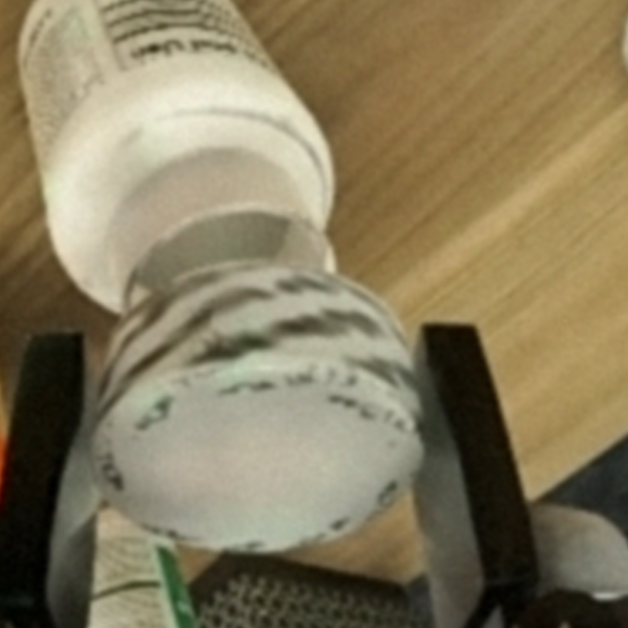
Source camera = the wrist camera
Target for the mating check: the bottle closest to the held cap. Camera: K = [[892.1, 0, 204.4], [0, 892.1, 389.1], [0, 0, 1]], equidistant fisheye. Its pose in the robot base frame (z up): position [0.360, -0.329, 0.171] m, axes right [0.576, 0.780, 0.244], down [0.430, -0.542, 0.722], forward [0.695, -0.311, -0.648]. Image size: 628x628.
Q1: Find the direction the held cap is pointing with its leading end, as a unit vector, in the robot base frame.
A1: [0.13, 0.22, -0.97]

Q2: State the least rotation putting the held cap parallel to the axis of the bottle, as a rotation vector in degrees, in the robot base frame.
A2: [-13, 7, 0]

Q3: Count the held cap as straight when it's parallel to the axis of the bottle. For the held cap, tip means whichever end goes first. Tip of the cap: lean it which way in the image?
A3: Left

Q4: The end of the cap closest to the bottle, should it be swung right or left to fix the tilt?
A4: It should be swung left.

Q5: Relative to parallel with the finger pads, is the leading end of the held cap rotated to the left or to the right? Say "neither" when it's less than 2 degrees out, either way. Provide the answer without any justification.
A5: neither
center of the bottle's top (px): (230, 294)
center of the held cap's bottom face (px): (257, 365)
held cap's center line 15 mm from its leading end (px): (261, 459)
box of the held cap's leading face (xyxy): [108, 253, 405, 452]
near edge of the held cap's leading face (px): (215, 256)
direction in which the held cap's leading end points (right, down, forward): [0.01, -0.76, 0.65]
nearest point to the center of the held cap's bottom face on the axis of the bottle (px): (260, 366)
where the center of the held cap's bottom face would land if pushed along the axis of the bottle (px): (228, 292)
